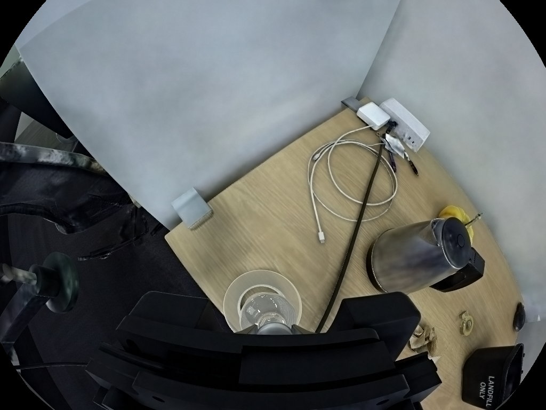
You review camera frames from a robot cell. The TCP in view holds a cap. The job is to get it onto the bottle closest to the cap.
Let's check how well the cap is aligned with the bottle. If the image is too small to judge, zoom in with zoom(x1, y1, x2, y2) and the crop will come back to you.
zoom(230, 290, 330, 390)
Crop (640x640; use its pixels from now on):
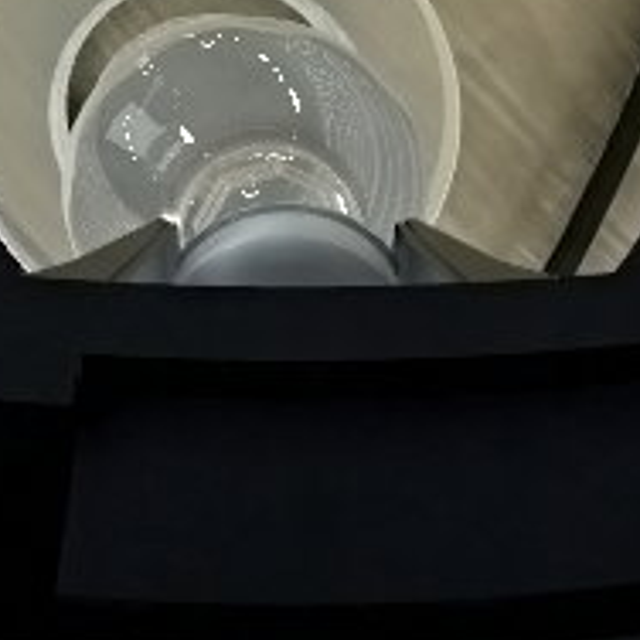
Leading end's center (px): [286, 317]
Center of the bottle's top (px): [274, 239]
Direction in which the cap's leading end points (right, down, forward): [0.01, 0.31, 0.95]
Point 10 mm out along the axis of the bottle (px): [281, 252]
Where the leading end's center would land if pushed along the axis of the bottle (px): [259, 262]

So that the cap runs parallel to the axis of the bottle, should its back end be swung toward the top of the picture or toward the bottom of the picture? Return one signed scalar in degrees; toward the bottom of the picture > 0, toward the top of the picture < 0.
-5.4

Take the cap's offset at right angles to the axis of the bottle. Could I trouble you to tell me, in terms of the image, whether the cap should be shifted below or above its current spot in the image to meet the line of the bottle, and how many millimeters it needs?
Above, 3.3 mm
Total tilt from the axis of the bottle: 8.1°
